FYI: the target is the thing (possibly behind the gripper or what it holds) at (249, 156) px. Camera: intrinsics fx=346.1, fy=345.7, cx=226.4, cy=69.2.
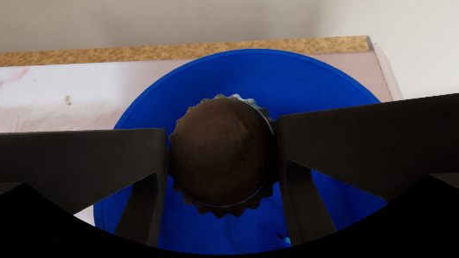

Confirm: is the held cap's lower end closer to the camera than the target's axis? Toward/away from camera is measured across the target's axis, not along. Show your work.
Leading end at x=224, y=151, target at x=249, y=156
Gap along the axis ≈ 11.5 mm
Pushed straight in, it lands at x=227, y=171
Its miss has a component of 11.9 px closer to the camera
Scale that way ≈ 3.03 px/mm
Offset = 11.9 / 3.03 = 3.9 mm
So: Yes

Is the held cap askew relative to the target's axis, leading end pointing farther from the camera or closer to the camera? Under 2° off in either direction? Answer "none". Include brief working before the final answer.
Leading end at x=224, y=151
10 mm back along its center line: x=215, y=144
If it were straight, that would be at x=220, y=131
The difference has a component of 10.6 px closer to the camera
At about 3.43 px/mm, that's 10.6 / 3.43 = 3.1 mm
Its top leans asin(3.1 / 10) = 18° that way, so its leading end points farther from the camera
So: Farther

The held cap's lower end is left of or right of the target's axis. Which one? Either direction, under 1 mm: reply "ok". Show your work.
Leading end at x=224, y=151, target at x=249, y=156
Gap along the axis ≈ 11.5 mm
Pushed straight in, it lands at x=227, y=171
Its miss has a component of 23.2 px left
Scale that way ≈ 3.32 px/mm
Offset = 23.2 / 3.32 = 7.0 mm
So: Left

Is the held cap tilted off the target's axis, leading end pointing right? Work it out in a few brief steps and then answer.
Leading end at x=224, y=151
10 mm back along its center line: x=215, y=144
If it were straight, that would be at x=220, y=131
The difference has a component of 5.6 px left
At about 4.0 px/mm, that's 5.6 / 4.0 = 1.4 mm
Its top leans asin(1.4 / 10) = 8° that way, so its leading end points right
So: Yes

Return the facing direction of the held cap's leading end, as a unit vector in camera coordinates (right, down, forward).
[0.20, 0.40, 0.90]

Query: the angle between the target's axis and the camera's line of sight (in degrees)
29
